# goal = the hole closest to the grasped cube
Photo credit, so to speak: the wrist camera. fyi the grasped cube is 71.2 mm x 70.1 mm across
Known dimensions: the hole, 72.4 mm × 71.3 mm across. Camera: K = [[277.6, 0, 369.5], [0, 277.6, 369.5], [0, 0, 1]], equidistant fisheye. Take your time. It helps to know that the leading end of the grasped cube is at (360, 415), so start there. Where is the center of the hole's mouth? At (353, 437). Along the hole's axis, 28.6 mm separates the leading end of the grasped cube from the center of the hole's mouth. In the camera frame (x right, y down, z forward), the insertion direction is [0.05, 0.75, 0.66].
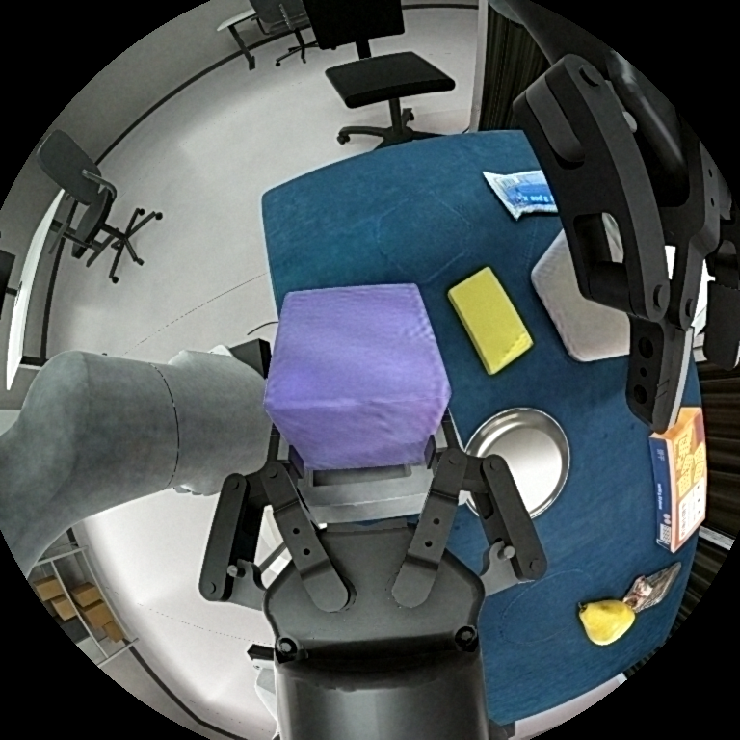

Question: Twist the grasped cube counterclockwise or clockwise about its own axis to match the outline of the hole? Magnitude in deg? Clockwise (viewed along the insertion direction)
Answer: Counterclockwise, 2°
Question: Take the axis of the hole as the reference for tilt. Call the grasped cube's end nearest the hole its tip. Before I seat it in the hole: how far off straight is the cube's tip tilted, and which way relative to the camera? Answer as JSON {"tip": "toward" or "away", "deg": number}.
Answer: {"tip": "away", "deg": 10}
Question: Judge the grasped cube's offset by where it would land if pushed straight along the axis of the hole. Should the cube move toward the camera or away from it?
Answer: away
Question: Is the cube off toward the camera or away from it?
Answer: toward
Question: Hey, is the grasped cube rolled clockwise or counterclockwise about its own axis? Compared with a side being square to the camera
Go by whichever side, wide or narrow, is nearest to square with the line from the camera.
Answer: Clockwise
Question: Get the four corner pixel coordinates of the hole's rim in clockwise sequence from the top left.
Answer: (307, 405), (394, 396), (412, 475), (303, 487)
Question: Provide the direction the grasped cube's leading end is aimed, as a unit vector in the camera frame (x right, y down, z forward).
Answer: [0.02, 0.62, 0.78]
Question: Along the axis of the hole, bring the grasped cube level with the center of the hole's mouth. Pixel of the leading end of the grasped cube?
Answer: (363, 440)
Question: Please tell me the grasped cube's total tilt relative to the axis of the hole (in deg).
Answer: 10°
